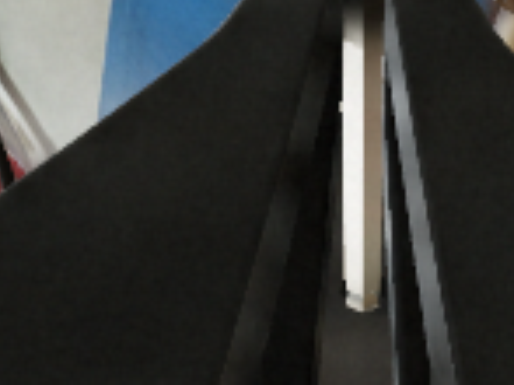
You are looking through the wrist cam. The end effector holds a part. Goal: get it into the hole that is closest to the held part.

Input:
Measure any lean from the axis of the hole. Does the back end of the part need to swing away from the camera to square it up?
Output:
Yes
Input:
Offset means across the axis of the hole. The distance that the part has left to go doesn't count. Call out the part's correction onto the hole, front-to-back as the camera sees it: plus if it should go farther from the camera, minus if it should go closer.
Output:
+3.4 mm
